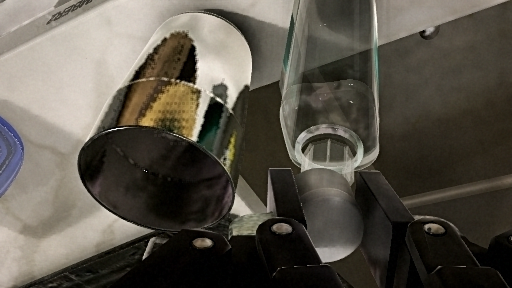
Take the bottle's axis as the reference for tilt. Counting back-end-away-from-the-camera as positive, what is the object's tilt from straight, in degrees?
-20 degrees

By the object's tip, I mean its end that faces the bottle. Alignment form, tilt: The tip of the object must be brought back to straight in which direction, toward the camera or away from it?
The tip must be brought back 20° toward the camera.

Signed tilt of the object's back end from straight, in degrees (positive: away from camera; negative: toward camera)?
-20°

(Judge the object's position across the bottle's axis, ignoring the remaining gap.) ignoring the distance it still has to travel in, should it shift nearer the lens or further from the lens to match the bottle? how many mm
further from the lens, 1.7 mm

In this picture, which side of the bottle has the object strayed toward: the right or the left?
It has strayed toward the left.

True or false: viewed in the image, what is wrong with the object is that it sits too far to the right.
False

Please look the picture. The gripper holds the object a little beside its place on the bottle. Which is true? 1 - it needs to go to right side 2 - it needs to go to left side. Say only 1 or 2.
1

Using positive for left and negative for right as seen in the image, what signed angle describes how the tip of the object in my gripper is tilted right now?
12°

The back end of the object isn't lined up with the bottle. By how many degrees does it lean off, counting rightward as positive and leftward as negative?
+12°
